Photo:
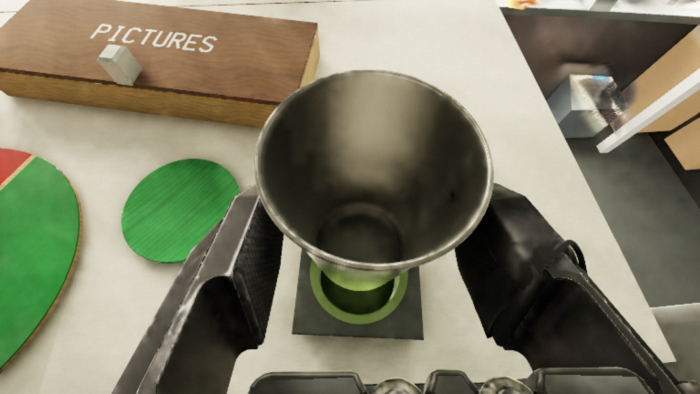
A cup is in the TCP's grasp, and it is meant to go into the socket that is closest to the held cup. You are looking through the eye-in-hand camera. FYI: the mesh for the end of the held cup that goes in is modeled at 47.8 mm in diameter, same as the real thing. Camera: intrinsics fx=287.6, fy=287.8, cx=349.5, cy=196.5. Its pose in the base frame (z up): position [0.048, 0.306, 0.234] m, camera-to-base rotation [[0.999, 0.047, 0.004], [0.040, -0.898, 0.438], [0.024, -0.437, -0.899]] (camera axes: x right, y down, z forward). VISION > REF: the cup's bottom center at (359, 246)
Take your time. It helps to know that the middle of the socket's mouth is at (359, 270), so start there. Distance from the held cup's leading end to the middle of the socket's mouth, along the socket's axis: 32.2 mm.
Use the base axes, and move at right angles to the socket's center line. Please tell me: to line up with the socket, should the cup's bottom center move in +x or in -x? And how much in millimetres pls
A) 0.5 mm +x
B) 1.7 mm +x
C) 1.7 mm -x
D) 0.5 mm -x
B

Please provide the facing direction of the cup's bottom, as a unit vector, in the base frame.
[0.01, -0.01, -1.00]

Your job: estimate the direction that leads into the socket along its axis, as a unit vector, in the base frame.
[0.00, 0.00, -1.00]

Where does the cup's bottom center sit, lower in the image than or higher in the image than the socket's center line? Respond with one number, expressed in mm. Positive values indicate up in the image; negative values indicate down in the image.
5.8

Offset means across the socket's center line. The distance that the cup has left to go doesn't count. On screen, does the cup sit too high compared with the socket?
Yes

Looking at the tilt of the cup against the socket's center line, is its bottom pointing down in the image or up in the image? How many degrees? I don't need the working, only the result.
down, 1°
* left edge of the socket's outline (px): (318, 270)
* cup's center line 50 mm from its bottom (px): (365, 204)
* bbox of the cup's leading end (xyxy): [316, 206, 402, 291]
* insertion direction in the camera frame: [-0.02, 0.44, 0.90]
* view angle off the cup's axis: 17°
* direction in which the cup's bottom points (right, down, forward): [-0.02, 0.45, 0.89]
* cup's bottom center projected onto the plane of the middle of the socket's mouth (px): (356, 261)
